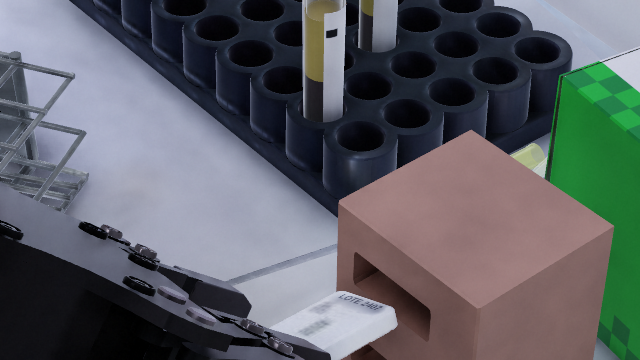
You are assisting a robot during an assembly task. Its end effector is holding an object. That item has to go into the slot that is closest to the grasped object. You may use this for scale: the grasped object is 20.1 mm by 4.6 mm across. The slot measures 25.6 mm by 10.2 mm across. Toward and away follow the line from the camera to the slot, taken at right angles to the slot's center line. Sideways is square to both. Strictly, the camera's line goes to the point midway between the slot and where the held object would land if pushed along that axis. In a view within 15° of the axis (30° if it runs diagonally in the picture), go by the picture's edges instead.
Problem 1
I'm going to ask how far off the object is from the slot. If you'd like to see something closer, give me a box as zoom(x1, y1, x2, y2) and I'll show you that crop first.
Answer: zoom(200, 140, 420, 360)
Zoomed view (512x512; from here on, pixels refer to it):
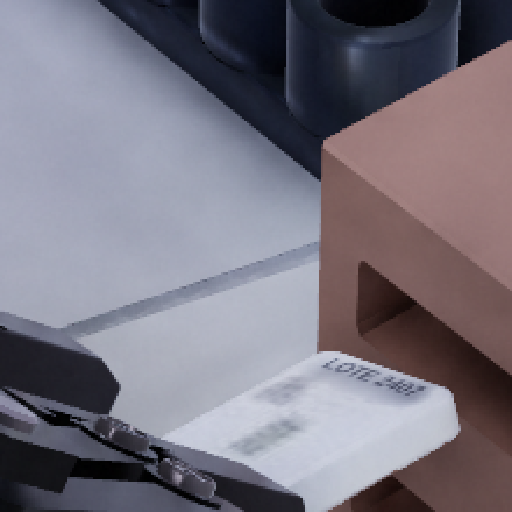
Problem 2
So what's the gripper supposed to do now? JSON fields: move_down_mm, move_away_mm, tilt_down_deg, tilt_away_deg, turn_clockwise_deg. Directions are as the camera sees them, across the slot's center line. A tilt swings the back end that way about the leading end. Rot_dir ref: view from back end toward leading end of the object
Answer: {"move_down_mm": 0.3, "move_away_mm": -0.3, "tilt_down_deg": 1, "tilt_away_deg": 2, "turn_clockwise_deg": 22}
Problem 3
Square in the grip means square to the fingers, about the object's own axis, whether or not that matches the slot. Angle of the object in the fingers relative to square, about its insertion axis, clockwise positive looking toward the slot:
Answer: -15°
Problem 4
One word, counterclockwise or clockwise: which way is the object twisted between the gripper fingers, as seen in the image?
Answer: counterclockwise
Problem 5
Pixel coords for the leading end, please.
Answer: (396, 388)
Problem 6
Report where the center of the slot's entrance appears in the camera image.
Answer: (444, 364)
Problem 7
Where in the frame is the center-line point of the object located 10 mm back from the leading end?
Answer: (317, 432)
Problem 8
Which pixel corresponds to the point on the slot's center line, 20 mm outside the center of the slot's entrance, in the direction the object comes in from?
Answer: (286, 456)
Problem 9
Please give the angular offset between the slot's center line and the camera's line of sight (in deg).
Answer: 59
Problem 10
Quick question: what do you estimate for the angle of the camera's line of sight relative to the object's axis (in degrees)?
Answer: 58
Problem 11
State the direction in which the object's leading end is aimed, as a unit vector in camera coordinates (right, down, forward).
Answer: [0.76, -0.37, 0.53]
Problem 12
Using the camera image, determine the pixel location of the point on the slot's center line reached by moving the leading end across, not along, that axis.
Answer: (399, 390)
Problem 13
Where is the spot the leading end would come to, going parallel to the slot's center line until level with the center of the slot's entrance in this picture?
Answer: (441, 362)
